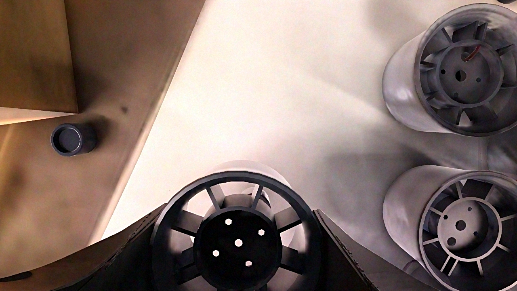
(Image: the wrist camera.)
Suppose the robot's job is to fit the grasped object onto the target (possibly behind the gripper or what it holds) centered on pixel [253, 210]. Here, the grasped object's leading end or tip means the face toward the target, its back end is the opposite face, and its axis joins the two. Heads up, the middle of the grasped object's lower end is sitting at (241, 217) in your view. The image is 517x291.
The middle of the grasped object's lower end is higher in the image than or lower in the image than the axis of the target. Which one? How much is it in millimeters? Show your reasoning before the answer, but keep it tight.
Leading end at (241, 217), target at (253, 210)
Gap along the axis ≈ 25.6 mm
Pushed straight on, it lands at (243, 205)
Its miss has a component of 5.1 px toward the top of the picture
Scale that way ≈ 1.92 px/mm
Offset = 5.1 / 1.92 = 2.7 mm
Answer: Higher, 2.7 mm

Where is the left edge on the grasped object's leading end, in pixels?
(183, 217)

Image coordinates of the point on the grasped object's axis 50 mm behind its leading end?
(236, 259)

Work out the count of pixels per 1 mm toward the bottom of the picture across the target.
1.9

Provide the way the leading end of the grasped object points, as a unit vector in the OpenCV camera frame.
[-0.01, -0.08, 1.00]

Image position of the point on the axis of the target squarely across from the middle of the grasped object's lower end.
(254, 223)

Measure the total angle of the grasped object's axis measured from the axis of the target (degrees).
1°
